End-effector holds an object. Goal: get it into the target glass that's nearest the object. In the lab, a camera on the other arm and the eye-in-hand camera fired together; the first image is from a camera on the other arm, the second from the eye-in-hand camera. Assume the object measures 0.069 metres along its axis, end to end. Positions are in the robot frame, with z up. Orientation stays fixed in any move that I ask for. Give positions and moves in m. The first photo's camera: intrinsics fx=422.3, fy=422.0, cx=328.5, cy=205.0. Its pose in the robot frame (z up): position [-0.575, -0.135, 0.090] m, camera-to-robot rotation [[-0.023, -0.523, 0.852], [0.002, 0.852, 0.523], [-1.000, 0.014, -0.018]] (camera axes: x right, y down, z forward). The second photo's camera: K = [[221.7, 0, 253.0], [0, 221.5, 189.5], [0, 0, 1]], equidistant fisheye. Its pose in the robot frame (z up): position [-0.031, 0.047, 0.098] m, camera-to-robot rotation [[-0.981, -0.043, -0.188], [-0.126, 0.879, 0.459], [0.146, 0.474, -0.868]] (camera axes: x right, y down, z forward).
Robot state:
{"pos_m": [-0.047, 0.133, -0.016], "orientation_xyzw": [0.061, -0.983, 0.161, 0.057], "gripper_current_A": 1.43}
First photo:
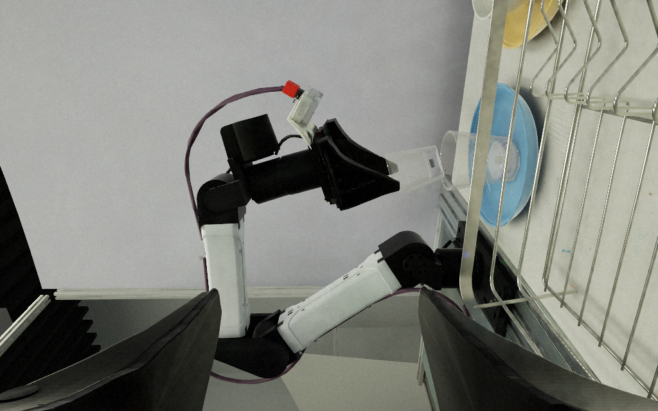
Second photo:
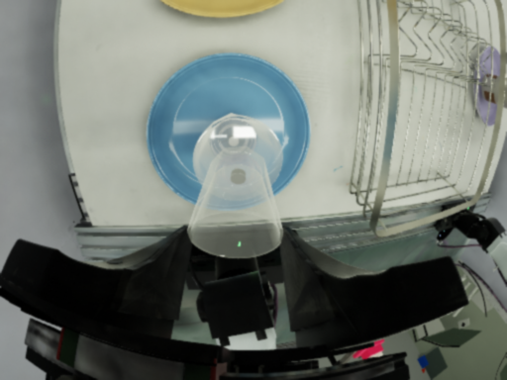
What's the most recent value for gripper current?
1.43 A
